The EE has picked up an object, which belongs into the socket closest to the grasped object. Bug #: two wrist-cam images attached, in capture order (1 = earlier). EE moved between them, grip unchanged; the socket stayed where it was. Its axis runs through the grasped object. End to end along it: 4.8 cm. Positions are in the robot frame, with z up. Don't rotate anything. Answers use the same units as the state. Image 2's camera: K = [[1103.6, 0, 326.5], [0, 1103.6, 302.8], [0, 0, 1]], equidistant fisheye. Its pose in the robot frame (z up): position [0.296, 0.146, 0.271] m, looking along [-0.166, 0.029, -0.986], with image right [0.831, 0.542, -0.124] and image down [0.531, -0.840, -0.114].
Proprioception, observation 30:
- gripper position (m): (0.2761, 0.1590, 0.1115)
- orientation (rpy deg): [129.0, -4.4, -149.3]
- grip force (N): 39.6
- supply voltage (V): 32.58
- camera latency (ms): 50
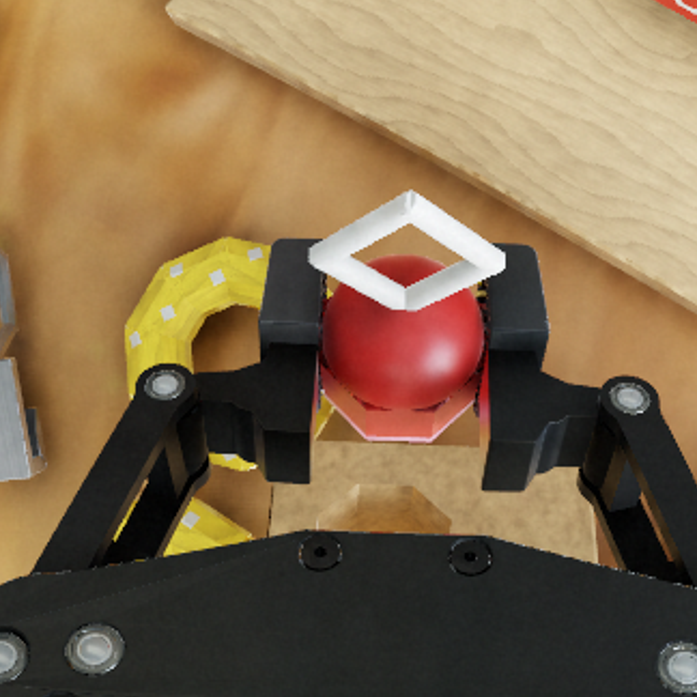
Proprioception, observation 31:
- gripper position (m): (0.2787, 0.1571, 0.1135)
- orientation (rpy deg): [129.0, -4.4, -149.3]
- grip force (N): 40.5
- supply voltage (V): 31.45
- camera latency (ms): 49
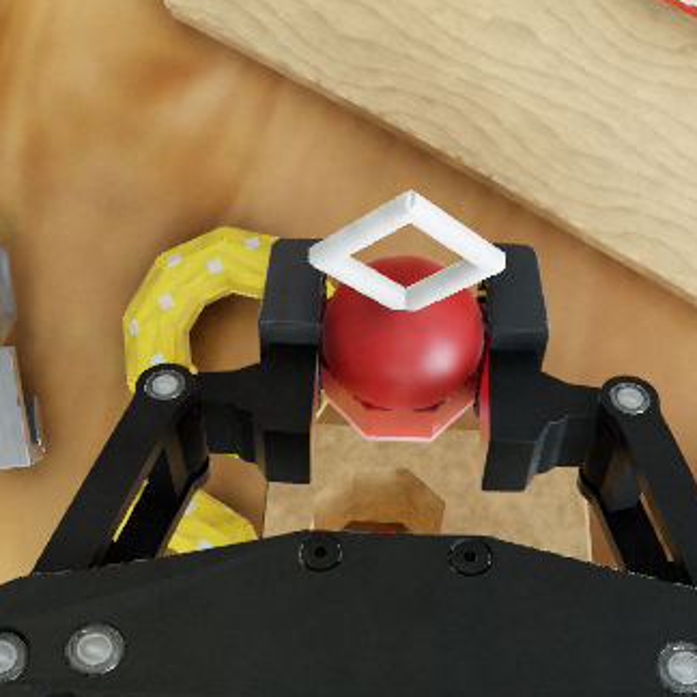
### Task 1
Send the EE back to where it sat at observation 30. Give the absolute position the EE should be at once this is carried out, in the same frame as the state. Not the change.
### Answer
(0.2761, 0.1590, 0.1115)

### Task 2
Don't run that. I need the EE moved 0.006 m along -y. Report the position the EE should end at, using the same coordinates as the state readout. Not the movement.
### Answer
(0.2787, 0.1511, 0.1135)
